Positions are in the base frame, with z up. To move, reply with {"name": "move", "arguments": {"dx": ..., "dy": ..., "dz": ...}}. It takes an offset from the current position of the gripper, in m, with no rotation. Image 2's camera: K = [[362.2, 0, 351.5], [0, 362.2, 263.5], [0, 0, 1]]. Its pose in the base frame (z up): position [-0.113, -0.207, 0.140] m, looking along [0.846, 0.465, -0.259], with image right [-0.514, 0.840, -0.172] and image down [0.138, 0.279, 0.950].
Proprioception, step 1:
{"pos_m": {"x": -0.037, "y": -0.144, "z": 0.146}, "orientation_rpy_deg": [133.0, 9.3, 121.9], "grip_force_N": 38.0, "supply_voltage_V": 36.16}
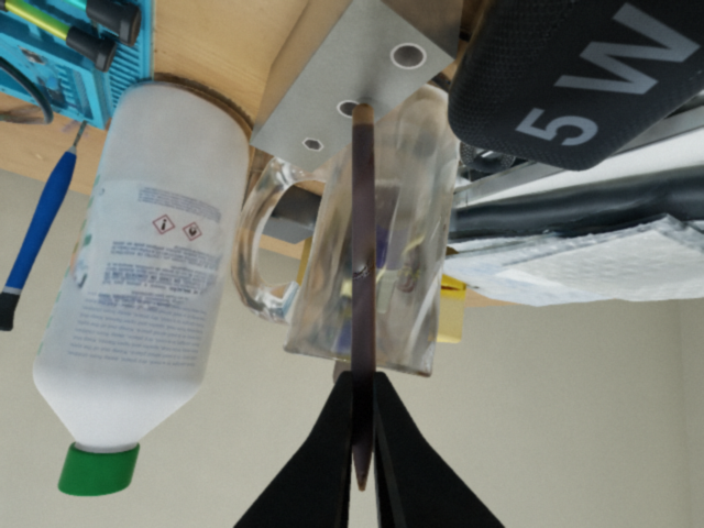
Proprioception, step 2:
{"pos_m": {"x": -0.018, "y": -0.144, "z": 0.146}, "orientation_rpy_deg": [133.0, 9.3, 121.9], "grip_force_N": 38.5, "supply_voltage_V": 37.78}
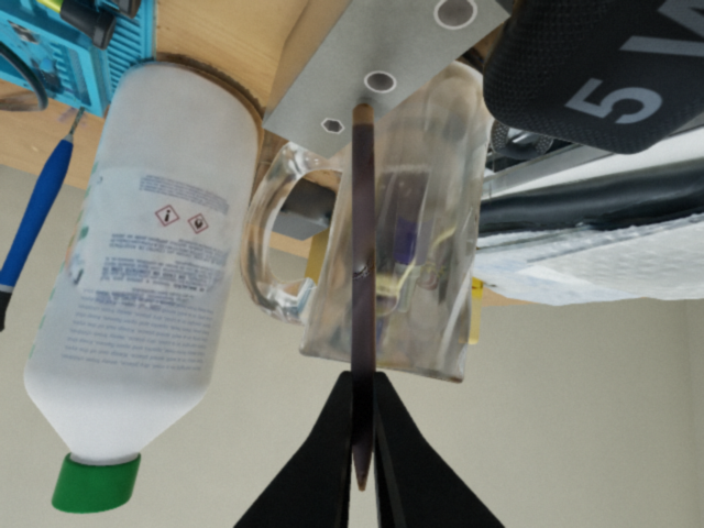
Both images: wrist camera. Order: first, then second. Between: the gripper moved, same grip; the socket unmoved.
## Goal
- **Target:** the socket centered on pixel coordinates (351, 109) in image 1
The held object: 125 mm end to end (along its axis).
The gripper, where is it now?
{"x": -0.018, "y": -0.144, "z": 0.146}

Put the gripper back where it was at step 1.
{"name": "move", "arguments": {"dx": -0.019, "dy": 0.000, "dz": 0.000}}
